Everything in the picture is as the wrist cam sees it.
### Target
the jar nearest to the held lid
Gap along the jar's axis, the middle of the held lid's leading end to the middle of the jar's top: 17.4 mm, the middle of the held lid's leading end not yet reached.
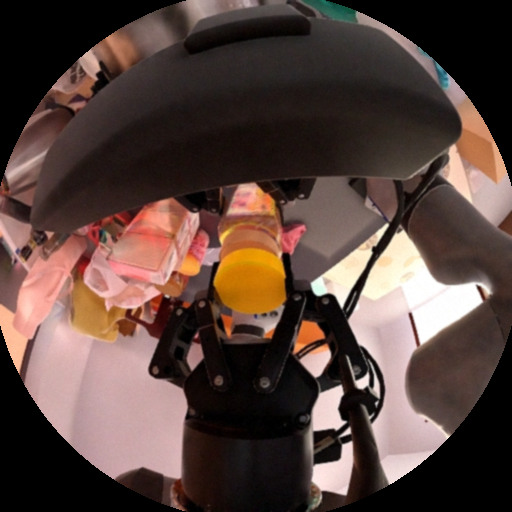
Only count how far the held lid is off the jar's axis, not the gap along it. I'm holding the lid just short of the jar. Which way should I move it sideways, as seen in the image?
Left.
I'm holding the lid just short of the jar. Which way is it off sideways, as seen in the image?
Right.
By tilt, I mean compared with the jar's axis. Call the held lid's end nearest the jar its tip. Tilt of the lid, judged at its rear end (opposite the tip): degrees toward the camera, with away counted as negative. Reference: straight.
13°
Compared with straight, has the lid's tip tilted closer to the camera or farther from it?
Farther from the camera.
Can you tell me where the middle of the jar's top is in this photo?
(248, 262)
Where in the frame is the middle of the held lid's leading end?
(252, 278)
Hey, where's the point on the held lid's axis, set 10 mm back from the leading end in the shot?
(251, 286)
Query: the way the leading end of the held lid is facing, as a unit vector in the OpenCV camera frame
[0.06, -0.57, 0.82]
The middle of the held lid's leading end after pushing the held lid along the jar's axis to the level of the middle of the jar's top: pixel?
(254, 262)
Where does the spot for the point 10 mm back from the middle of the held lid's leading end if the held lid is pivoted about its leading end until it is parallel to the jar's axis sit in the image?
(251, 288)
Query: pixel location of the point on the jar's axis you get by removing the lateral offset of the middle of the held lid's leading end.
(246, 278)
